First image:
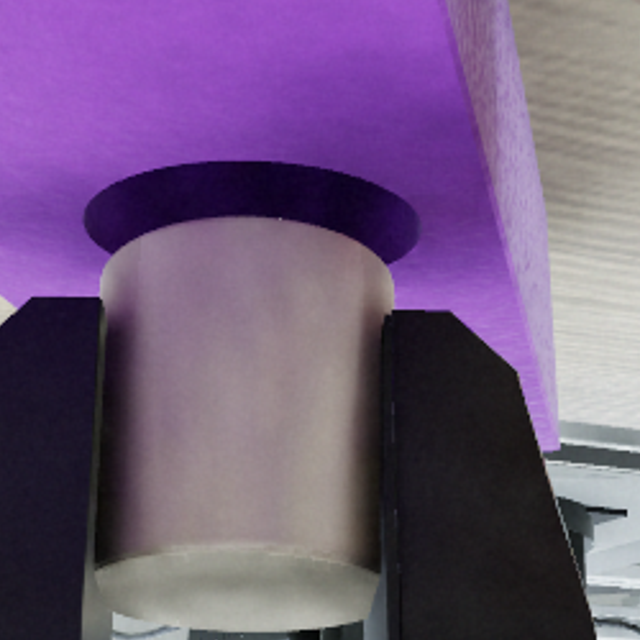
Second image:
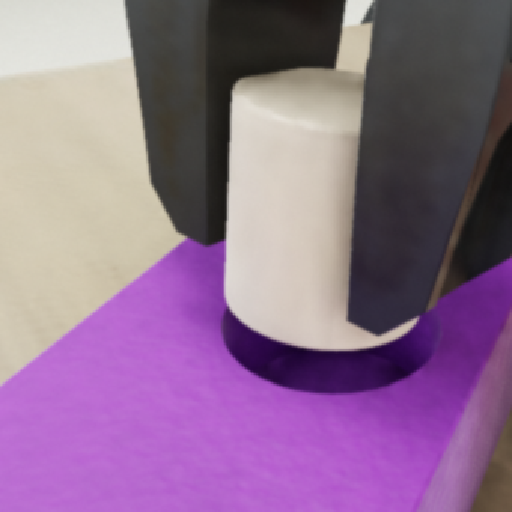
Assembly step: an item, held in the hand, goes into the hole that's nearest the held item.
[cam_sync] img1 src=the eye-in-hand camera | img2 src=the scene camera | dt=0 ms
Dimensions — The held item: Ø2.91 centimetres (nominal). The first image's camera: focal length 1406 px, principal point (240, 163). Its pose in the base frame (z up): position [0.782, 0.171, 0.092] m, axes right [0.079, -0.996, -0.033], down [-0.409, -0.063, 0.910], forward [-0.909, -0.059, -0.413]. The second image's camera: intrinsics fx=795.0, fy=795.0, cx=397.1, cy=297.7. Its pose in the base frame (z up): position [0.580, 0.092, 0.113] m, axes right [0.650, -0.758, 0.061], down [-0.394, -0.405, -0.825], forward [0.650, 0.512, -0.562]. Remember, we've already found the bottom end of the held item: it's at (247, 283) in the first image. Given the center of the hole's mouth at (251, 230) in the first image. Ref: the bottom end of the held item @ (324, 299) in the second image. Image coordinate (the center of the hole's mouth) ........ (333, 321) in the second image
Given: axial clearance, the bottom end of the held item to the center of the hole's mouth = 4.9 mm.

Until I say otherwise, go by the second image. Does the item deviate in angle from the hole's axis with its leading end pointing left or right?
Left

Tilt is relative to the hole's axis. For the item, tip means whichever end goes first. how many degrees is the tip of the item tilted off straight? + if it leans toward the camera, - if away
+5°

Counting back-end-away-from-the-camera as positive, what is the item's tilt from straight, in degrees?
5 degrees

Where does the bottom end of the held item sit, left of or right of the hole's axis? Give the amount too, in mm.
Left, 1.4 mm

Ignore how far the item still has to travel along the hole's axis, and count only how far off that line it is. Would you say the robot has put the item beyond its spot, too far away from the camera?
No
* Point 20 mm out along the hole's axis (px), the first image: (245, 428)
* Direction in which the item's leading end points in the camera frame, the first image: [0.02, -0.86, 0.52]
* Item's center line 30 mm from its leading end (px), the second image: (345, 101)
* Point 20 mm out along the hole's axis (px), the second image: (335, 205)
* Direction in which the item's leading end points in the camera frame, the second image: [-0.14, 0.87, 0.48]
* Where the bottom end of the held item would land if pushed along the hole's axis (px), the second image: (323, 326)
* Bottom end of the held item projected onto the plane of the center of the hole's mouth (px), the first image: (248, 237)

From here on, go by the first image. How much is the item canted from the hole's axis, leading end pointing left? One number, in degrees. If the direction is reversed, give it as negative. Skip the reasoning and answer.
1
